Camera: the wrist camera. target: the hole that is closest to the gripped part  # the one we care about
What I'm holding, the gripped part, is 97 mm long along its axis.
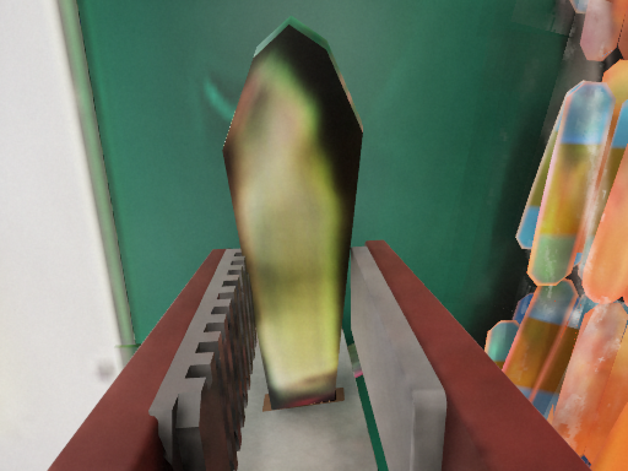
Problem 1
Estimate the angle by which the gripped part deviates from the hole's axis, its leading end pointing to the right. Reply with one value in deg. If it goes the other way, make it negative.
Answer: 0

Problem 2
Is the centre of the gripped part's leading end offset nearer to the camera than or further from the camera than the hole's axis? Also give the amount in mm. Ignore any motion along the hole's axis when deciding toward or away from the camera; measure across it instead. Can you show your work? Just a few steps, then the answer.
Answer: Leading end at [303, 399], hole at [304, 399]
Gap along the axis ≈ 3.7 mm
Pushed straight in, it lands at [304, 409]
Its miss has a component of 10.1 px nearer to the camera
Scale that way ≈ 2.61 px/mm
Offset = 10.1 / 2.61 = 3.9 mm
Final answer: nearer, 3.9 mm

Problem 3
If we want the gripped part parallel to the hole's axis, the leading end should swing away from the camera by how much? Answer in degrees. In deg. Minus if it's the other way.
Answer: -21

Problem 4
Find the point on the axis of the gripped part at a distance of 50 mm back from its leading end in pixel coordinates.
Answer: [296, 283]

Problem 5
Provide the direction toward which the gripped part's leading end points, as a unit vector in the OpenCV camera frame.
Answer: [0.01, 0.74, 0.67]
